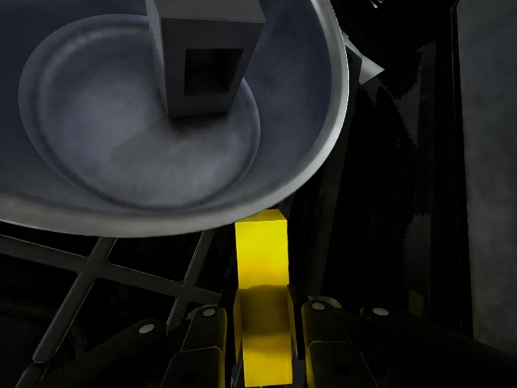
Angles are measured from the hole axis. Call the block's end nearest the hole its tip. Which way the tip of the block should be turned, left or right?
It should be turned to the left.
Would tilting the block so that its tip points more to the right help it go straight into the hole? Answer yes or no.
no
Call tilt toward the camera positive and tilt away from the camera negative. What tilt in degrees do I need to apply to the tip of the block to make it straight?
-10°
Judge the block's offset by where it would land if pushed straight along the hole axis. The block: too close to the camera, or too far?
Too far
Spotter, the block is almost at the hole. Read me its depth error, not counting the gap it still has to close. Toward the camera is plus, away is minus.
-3.0 mm
